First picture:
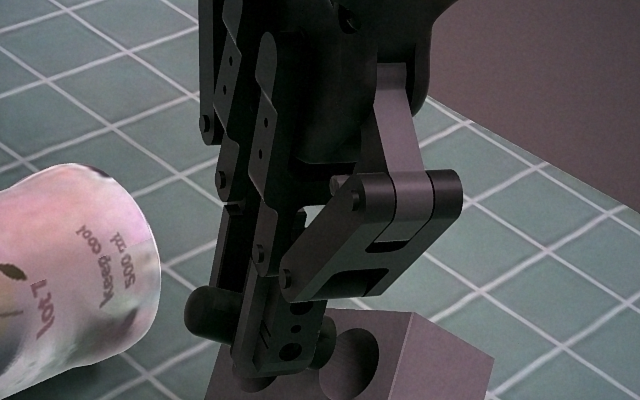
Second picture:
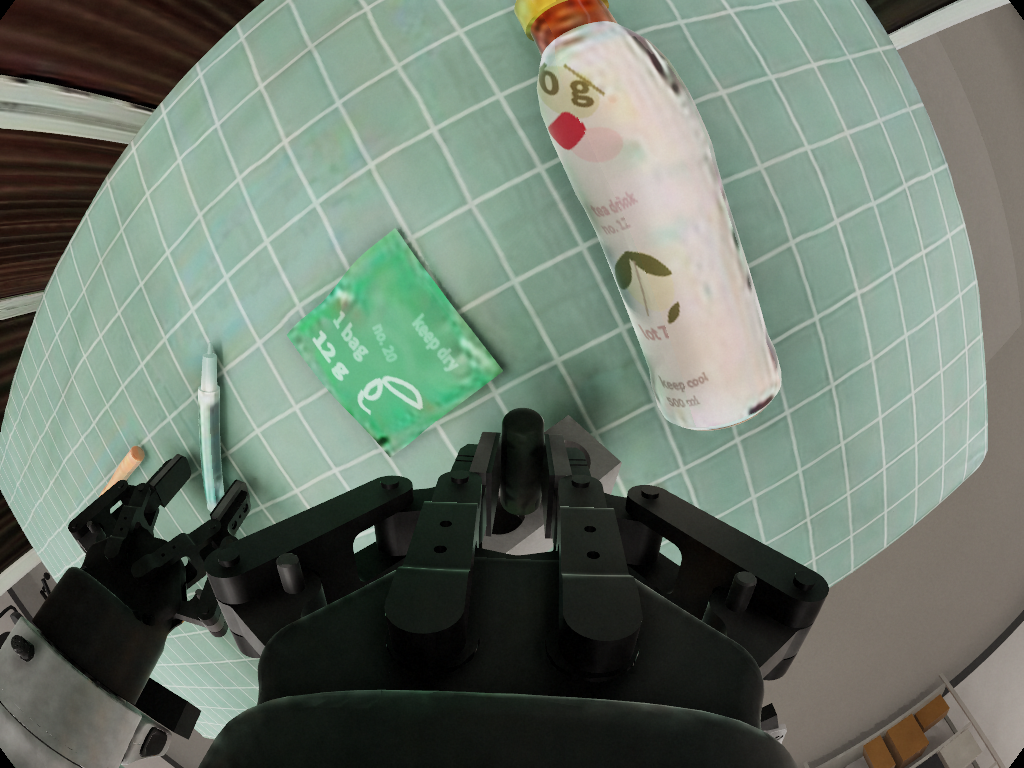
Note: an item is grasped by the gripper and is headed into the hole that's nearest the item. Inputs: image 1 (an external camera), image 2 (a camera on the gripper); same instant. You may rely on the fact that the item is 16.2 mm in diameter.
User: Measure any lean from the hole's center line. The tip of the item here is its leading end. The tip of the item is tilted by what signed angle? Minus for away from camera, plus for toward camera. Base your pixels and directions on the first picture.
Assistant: +6°

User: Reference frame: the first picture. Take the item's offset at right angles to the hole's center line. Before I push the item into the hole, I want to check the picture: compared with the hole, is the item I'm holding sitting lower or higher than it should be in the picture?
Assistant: higher

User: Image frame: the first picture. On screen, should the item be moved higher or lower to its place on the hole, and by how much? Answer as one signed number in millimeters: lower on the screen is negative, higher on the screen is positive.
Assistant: -1.6 mm

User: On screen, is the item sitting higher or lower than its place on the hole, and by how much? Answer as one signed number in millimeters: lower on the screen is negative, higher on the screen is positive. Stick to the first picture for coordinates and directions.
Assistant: +1.6 mm

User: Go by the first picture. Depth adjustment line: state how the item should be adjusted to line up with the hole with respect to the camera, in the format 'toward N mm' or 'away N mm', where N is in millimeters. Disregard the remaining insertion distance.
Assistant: toward 8.9 mm

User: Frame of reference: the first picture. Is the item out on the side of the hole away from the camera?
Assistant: Yes

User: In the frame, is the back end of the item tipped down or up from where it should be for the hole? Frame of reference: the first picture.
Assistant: down

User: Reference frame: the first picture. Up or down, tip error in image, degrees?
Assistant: Up 10°

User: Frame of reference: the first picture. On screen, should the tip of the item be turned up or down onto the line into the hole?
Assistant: down
